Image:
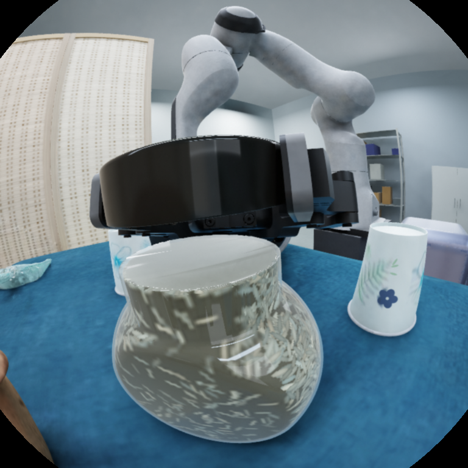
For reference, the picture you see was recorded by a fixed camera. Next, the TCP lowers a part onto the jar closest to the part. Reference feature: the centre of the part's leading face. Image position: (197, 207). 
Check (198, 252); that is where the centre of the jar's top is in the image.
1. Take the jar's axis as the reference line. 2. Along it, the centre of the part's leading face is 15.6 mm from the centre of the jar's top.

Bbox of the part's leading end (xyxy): [107, 196, 290, 228]
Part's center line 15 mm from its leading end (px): (192, 165)
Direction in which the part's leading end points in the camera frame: [0.10, 0.97, 0.23]
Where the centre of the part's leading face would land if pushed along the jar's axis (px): (202, 248)
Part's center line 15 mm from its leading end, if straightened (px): (194, 165)

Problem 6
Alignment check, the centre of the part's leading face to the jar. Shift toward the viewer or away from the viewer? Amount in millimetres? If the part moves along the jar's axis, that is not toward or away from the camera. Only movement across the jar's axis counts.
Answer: Toward, 3.8 mm

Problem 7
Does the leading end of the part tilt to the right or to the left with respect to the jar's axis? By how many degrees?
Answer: Right, 2°

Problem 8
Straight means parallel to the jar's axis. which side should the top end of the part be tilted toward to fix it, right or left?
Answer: right

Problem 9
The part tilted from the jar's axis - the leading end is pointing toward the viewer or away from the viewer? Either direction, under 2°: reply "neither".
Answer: neither
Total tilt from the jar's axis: 2°
